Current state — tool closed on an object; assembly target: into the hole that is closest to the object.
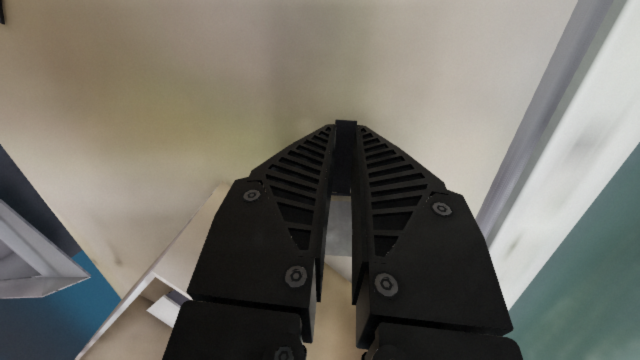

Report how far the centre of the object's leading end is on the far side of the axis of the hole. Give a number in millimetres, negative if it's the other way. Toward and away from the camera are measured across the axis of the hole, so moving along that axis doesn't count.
0
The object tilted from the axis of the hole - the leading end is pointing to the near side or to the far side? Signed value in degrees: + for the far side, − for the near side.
-4
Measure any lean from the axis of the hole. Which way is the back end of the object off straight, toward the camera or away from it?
Away from the camera, by 4°.
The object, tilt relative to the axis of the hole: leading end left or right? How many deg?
0°
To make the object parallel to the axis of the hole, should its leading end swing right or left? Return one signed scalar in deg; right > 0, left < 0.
0
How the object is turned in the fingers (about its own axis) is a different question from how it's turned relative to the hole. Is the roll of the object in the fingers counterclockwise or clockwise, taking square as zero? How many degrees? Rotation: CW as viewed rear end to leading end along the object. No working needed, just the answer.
Clockwise, 9°
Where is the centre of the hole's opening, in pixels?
(340, 194)
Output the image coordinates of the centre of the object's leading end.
(340, 192)
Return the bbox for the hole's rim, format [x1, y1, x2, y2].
[330, 192, 350, 196]
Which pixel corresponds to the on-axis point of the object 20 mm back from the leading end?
(343, 157)
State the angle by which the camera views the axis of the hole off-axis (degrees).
57°
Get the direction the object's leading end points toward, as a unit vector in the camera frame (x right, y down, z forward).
[-0.02, 0.90, 0.43]
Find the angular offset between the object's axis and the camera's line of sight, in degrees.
61°
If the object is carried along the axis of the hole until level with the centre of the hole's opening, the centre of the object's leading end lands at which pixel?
(340, 194)
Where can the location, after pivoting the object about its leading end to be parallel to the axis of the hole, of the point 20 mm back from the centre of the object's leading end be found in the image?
(343, 158)
